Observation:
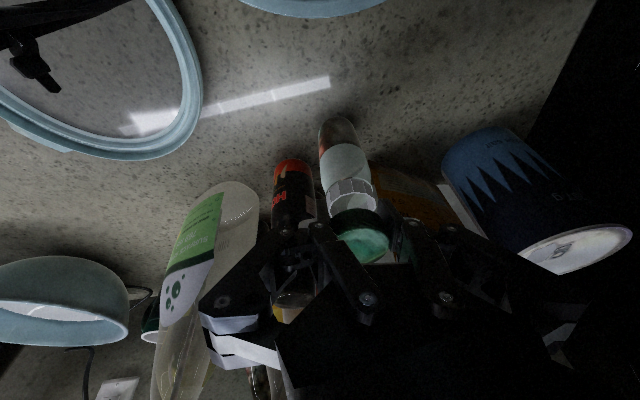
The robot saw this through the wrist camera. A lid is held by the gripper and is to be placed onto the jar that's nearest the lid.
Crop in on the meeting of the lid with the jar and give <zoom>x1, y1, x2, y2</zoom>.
<zoom>290, 180, 390, 280</zoom>
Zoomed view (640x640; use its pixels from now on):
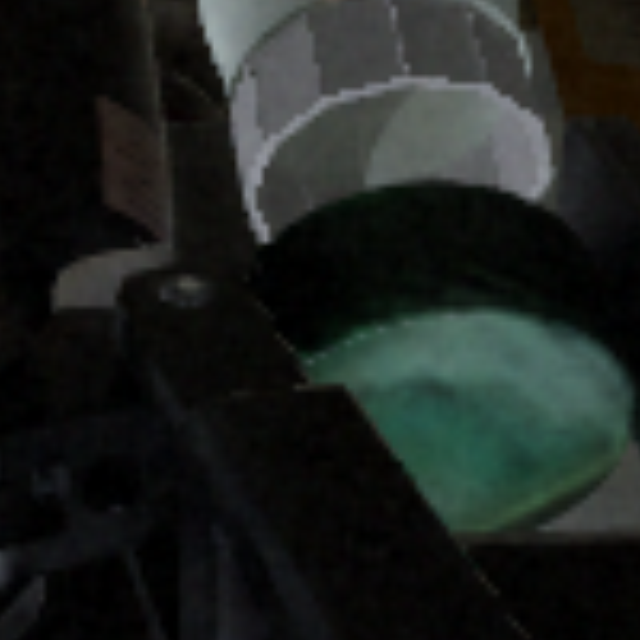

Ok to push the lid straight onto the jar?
No. Swing the lid's tail end 7° to the far side, pivoting on its leading end. Move the lid 2 mm right and 2 mm to the near side. Then slide it straight on.

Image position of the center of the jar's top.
[398, 185]

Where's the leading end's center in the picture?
[410, 318]

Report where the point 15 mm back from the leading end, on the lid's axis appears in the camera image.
[434, 428]

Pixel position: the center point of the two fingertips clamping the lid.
[389, 188]

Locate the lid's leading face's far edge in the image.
[435, 433]

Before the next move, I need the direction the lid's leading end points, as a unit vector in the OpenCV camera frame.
[-0.05, -0.65, 0.76]

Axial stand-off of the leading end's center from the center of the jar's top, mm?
17 mm

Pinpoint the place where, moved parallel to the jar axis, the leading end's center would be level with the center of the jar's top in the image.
[385, 197]

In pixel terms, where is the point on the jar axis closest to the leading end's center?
[424, 306]
